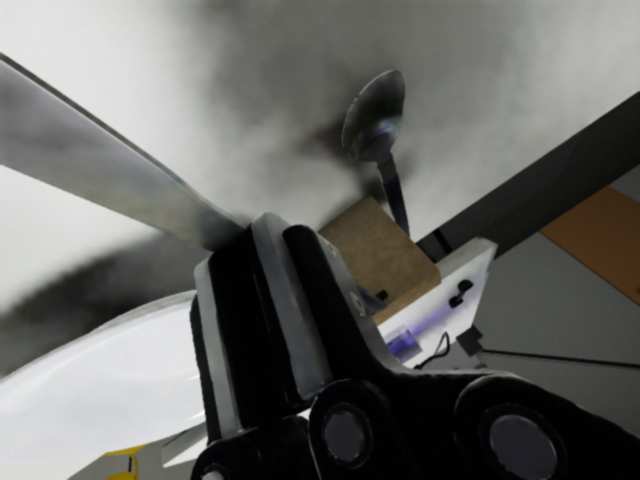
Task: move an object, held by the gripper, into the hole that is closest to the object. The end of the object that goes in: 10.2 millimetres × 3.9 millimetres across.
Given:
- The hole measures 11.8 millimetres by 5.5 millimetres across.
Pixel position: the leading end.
[379, 308]
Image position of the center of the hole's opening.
[378, 298]
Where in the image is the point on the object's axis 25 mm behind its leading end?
[365, 301]
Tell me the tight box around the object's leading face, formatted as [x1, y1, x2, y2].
[372, 303, 387, 312]
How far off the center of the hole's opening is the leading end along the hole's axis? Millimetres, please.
0.4 mm
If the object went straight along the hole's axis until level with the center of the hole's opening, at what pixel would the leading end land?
[380, 308]
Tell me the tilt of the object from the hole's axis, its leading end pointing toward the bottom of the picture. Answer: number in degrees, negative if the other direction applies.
-4
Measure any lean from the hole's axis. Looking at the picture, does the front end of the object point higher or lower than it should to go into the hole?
higher
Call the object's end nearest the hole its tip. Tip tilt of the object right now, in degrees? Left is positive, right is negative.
-4°
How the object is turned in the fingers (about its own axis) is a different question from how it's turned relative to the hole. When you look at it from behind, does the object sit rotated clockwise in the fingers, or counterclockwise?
clockwise
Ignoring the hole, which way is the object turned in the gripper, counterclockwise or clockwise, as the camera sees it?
It's turned clockwise in the gripper.
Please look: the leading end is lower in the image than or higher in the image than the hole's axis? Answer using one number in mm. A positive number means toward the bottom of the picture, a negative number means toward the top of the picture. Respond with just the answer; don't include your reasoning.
6.1
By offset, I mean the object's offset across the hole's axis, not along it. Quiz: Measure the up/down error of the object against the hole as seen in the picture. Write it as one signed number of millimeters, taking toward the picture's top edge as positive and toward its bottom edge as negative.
-6.1 mm
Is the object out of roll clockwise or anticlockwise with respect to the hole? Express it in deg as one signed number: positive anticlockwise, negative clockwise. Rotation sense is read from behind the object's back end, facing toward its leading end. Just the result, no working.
-15
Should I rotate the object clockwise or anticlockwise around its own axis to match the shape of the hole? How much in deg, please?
15 degrees anticlockwise
